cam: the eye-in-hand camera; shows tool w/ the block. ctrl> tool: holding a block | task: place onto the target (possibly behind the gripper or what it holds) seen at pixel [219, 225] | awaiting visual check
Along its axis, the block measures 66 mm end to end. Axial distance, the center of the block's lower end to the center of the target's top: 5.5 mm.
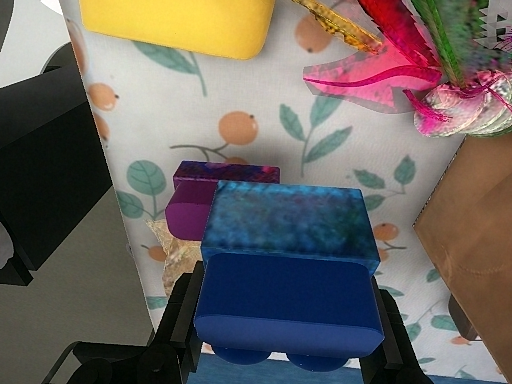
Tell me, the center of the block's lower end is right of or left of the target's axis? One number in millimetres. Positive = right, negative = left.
33

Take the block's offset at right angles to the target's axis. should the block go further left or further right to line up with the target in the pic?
further left

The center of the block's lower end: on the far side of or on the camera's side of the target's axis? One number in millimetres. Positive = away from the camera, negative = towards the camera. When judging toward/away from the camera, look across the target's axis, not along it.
-8

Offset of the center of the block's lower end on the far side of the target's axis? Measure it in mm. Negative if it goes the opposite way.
-8

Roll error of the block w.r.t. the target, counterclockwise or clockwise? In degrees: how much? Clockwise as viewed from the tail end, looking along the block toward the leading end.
Counterclockwise, 1 degree

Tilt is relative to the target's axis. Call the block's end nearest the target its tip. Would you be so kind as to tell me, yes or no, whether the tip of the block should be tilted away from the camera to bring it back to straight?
Yes

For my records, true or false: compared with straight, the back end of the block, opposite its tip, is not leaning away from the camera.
False

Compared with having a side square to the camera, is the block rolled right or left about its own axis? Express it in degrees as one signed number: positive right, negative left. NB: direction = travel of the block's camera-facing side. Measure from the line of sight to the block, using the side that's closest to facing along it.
4

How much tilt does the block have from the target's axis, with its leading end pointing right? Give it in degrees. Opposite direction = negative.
-1
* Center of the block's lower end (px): [283, 229]
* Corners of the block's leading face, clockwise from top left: [217, 179], [362, 188], [332, 267], [225, 259]
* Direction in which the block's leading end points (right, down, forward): [0.08, -0.69, 0.72]
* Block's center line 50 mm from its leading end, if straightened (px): [283, 324]
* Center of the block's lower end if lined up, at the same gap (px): [217, 232]
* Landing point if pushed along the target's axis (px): [283, 222]
